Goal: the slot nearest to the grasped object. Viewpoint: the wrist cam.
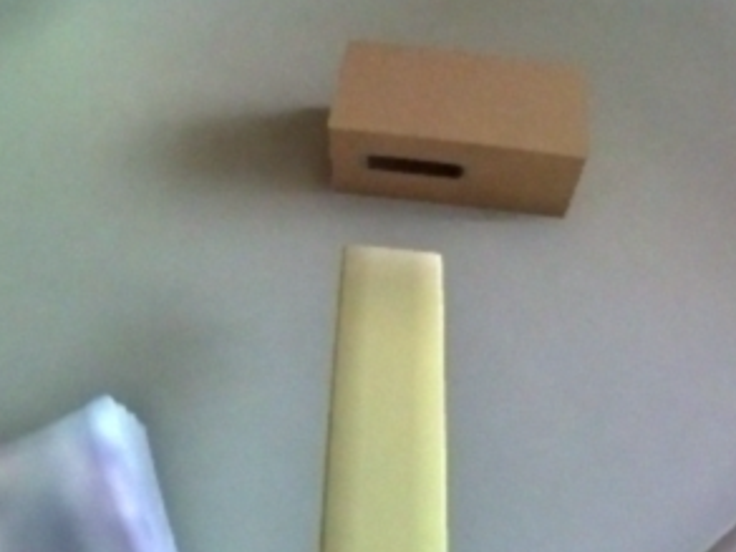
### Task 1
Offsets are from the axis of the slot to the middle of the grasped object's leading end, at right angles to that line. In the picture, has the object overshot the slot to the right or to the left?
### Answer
It has overshot to the left.
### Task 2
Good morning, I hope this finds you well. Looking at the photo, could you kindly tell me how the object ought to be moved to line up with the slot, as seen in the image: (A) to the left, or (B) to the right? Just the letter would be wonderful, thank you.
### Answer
B
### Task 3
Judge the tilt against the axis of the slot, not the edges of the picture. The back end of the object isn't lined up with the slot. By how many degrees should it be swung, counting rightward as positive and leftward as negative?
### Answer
-5°
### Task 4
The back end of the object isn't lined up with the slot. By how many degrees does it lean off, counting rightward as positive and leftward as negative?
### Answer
+5°
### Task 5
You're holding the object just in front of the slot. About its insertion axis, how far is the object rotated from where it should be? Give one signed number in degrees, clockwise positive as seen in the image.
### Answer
+5°
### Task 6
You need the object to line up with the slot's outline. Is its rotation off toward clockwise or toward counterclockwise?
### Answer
It's off toward clockwise.
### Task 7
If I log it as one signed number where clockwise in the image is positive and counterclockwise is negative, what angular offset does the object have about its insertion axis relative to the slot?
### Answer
5°
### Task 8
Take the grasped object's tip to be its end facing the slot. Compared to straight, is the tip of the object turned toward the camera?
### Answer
No
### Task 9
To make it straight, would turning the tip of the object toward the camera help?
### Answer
Yes
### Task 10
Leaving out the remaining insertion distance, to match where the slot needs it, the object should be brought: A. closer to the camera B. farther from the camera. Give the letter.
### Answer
B
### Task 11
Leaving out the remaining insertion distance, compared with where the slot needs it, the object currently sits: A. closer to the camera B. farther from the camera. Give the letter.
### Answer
A
